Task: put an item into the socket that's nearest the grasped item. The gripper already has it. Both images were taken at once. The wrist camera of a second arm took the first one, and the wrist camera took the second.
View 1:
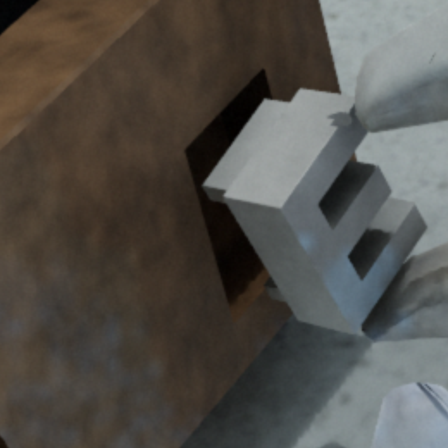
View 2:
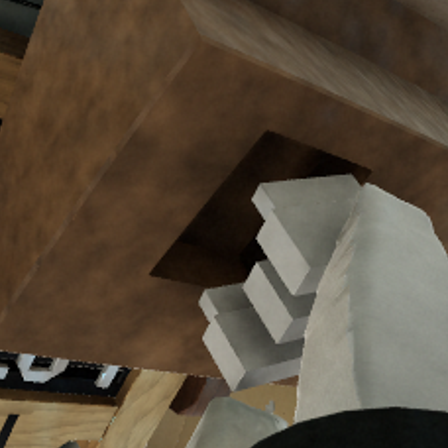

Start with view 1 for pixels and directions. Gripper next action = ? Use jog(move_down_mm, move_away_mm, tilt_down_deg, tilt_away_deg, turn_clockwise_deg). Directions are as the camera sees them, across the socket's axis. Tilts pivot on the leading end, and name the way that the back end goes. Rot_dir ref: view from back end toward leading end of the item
jog(-0.4, 0.5, -6, 7, 17)

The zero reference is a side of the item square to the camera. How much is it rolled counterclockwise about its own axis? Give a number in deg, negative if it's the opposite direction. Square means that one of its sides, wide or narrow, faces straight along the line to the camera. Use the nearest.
-34

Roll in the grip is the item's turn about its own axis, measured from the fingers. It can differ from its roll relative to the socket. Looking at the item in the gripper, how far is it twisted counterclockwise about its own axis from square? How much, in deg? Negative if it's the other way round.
+9

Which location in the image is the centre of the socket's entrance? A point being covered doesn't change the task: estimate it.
[248, 196]

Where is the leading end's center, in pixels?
[267, 200]

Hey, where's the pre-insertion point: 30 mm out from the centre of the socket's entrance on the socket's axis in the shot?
[426, 209]

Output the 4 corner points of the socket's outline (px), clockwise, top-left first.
[264, 67], [307, 239], [234, 324], [184, 149]

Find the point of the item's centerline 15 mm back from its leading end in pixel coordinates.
[346, 216]

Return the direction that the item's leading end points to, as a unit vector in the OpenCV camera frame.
[-0.61, -0.23, 0.76]

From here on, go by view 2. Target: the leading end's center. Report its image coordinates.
[272, 239]

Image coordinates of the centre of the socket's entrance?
[261, 222]

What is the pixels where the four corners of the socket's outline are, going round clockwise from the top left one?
[266, 129], [374, 170], [257, 297], [147, 275]

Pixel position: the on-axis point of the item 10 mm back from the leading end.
[303, 286]

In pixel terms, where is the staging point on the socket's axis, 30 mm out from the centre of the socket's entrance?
[337, 372]

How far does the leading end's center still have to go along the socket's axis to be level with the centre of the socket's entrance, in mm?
4 mm

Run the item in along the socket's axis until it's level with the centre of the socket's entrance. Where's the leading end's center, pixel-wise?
[264, 222]

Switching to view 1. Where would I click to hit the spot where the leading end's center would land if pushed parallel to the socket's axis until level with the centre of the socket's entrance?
[247, 198]

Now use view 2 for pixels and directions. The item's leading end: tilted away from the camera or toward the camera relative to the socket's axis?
Toward

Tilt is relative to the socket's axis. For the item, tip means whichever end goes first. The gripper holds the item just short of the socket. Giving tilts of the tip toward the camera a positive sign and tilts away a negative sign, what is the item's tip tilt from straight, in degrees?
+7°
